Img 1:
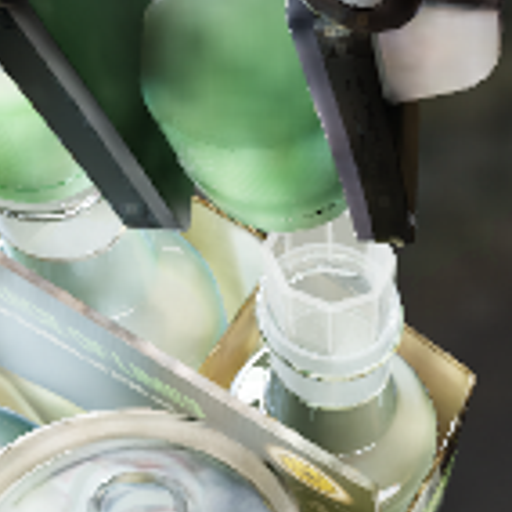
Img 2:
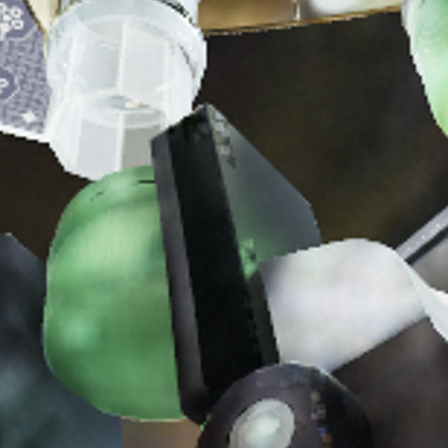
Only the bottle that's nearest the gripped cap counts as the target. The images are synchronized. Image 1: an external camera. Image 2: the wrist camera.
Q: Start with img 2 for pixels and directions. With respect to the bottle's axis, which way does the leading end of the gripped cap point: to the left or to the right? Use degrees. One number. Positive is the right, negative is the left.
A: -2

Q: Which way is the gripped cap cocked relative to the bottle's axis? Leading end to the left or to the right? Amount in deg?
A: left, 2°

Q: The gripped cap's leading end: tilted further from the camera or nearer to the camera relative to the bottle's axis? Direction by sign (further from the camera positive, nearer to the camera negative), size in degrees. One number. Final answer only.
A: 14
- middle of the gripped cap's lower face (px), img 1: (284, 148)
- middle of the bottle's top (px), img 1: (329, 255)
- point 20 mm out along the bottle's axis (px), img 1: (327, 168)
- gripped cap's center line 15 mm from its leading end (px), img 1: (251, 73)
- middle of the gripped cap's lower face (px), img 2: (157, 245)
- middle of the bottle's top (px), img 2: (117, 139)
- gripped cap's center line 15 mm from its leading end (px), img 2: (159, 332)
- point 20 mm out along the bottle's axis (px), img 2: (107, 255)
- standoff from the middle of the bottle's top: 2.0 cm
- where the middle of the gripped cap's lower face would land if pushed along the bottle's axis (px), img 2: (160, 132)
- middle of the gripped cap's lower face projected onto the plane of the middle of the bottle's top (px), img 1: (292, 236)

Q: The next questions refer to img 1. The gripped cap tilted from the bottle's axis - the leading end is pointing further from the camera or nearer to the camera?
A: further
